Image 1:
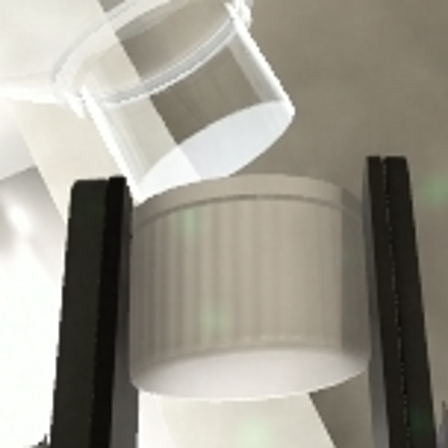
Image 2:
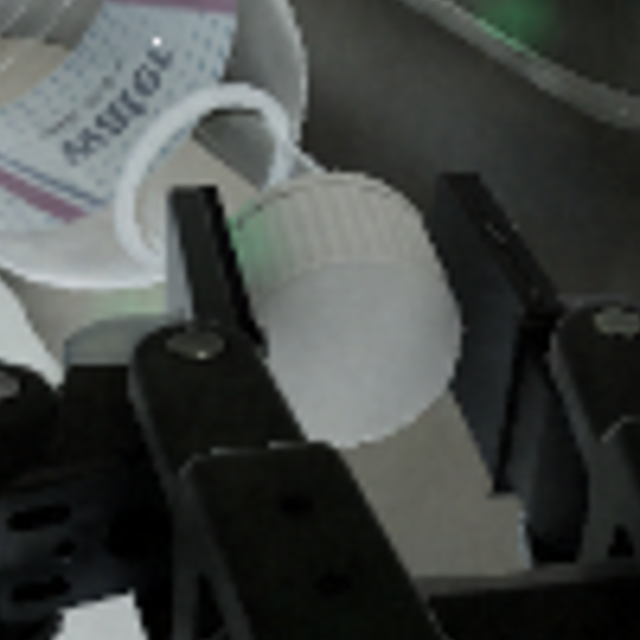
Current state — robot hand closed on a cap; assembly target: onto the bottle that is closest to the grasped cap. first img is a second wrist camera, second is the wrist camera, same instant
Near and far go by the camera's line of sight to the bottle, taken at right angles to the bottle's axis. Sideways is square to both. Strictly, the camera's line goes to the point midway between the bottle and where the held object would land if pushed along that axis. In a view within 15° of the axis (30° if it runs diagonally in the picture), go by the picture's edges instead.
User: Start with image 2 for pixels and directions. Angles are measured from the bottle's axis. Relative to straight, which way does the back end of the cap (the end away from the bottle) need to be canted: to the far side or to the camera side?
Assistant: Far side
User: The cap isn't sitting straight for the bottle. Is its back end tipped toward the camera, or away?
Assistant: Toward
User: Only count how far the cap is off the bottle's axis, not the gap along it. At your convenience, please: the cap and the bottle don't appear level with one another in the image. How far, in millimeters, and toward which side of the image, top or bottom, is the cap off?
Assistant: Toward the top, 1.1 mm
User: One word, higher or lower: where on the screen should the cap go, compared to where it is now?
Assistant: lower
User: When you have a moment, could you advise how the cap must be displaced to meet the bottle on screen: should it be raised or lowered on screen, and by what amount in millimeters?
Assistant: Lowered, 1.1 mm
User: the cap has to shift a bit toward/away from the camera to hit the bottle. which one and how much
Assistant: away, 2.8 mm
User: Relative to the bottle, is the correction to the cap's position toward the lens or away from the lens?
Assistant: Away from the lens
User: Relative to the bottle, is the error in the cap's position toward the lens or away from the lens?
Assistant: Toward the lens
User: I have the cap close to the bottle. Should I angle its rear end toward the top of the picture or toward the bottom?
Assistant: Top
